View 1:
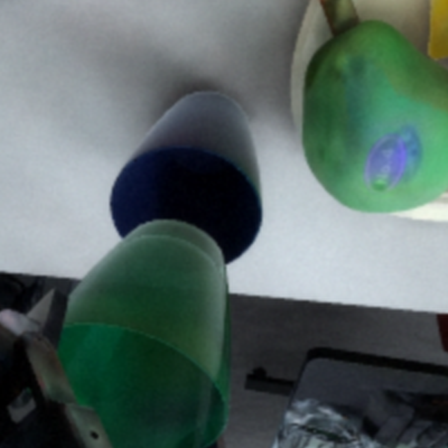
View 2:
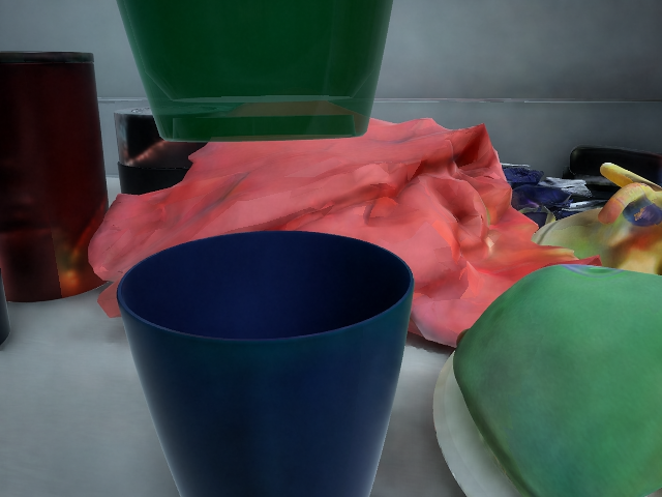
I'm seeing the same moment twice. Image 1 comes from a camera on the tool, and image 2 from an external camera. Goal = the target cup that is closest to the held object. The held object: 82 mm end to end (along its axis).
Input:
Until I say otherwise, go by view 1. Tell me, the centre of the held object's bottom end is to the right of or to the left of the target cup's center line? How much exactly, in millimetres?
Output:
right, 1 mm
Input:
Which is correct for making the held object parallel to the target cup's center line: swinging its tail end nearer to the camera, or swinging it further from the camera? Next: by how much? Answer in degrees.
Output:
further, 4°
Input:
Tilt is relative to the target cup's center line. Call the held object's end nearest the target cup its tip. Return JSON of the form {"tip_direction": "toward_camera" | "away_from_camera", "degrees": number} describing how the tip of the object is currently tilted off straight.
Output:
{"tip_direction": "away_from_camera", "degrees": 4}
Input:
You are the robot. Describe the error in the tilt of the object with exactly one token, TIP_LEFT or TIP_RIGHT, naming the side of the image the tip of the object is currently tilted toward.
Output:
TIP_RIGHT
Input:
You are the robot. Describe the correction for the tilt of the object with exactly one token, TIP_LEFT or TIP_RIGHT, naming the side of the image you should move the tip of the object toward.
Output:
TIP_LEFT
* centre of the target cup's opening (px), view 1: (184, 215)
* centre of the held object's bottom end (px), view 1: (172, 265)
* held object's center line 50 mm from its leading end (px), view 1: (145, 340)
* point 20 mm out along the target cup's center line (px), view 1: (177, 241)
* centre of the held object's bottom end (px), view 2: (265, 137)
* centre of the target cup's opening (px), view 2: (270, 274)
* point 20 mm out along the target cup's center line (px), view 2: (266, 203)
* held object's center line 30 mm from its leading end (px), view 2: (260, 9)
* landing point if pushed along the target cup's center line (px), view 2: (272, 275)
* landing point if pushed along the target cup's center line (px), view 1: (185, 216)
